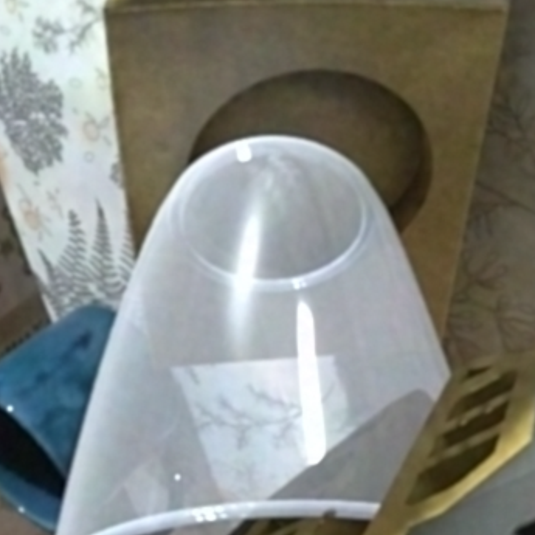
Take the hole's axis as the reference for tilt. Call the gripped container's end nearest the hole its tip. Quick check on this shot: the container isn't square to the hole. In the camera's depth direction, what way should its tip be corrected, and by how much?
Away from the camera, 6°
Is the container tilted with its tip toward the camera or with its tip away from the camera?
It's tilted 6° with its tip toward the camera.
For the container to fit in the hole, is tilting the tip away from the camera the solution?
Yes
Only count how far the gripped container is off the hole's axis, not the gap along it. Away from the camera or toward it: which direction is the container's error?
Away from the camera.
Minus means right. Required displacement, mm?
-10.1 mm
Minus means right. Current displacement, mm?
10.1 mm
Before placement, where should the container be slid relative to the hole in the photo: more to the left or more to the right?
It should be slid more to the right.
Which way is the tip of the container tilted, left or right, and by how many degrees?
Right, 4 degrees
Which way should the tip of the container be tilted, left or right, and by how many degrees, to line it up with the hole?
Left, 4 degrees
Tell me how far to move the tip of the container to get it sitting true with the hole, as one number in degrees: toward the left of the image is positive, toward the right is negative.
4°
